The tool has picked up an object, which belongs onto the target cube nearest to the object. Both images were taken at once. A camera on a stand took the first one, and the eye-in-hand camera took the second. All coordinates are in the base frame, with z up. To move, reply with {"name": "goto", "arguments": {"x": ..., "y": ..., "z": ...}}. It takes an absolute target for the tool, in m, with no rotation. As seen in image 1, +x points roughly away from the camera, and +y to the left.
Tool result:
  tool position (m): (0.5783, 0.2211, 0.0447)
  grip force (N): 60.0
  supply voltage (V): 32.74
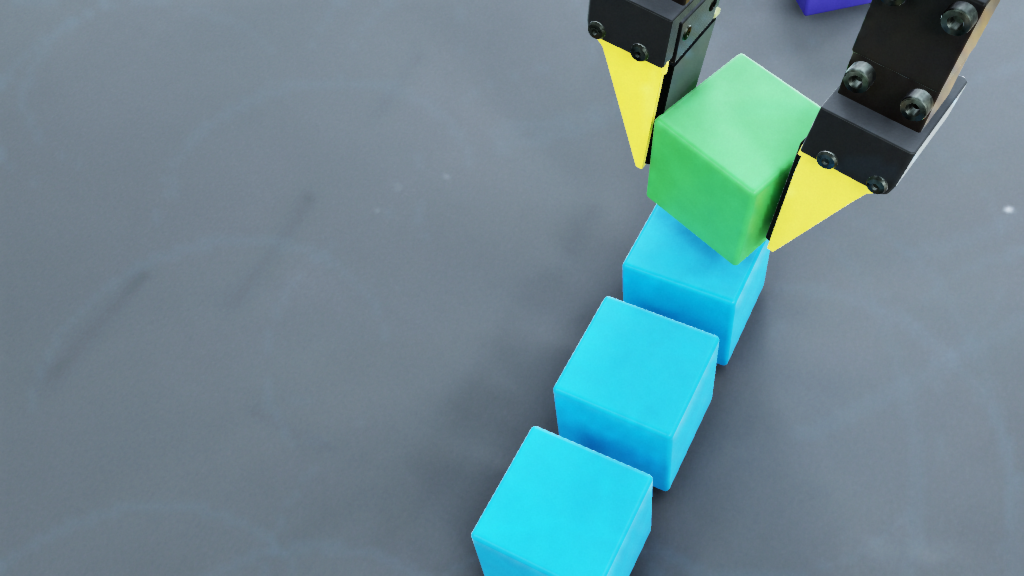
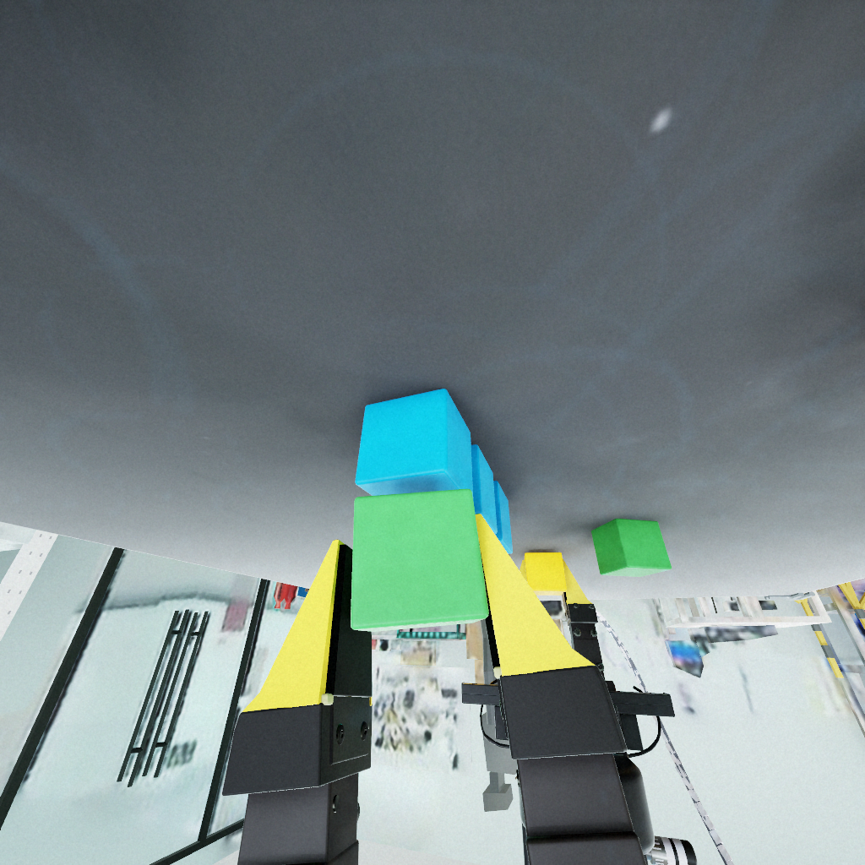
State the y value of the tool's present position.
0.2211 m
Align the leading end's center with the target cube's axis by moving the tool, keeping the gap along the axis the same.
{"name": "goto", "arguments": {"x": 0.5705, "y": 0.2278, "z": 0.0447}}
